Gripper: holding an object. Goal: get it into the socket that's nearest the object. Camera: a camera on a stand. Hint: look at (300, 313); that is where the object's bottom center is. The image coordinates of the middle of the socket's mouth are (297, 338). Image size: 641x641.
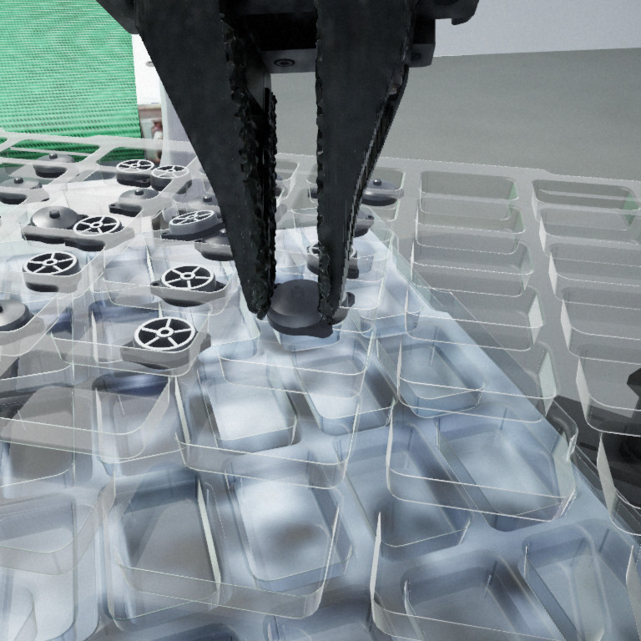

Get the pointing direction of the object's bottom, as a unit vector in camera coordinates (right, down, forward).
[0.08, 0.75, 0.65]

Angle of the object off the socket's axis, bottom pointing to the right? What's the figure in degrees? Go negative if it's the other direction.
+6

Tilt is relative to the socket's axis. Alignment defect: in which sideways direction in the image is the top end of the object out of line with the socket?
Left

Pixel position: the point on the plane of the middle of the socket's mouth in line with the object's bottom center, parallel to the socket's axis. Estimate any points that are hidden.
(300, 329)

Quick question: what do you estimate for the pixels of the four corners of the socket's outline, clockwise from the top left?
(238, 306), (375, 321), (365, 375), (211, 356)

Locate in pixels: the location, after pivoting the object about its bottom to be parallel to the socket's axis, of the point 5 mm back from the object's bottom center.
(300, 298)

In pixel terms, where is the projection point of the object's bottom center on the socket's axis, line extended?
(297, 321)

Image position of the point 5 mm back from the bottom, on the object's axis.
(298, 299)

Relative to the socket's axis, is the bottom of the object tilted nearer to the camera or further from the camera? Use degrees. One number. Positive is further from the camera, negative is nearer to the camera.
+8

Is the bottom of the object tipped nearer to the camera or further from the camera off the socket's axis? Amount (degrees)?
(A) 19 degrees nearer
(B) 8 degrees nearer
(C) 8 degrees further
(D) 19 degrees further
C

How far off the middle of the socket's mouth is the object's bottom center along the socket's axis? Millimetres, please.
6 mm

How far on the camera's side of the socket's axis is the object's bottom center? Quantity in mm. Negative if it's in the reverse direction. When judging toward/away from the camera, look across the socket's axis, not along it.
-4
